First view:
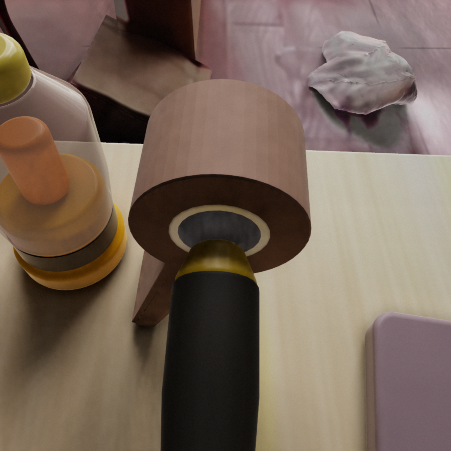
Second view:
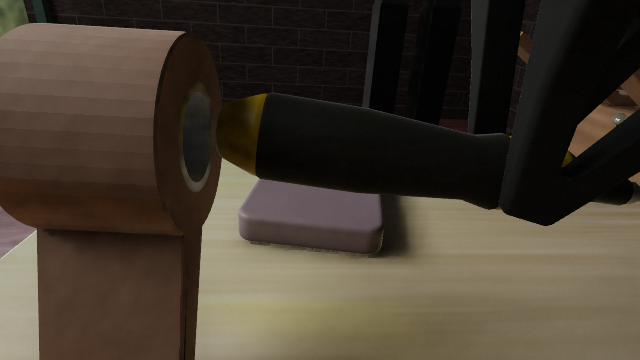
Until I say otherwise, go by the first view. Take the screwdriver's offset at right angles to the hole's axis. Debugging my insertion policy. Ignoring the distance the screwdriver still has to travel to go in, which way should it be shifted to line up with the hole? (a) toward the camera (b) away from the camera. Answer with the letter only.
b
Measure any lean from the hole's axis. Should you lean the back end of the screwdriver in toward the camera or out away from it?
toward
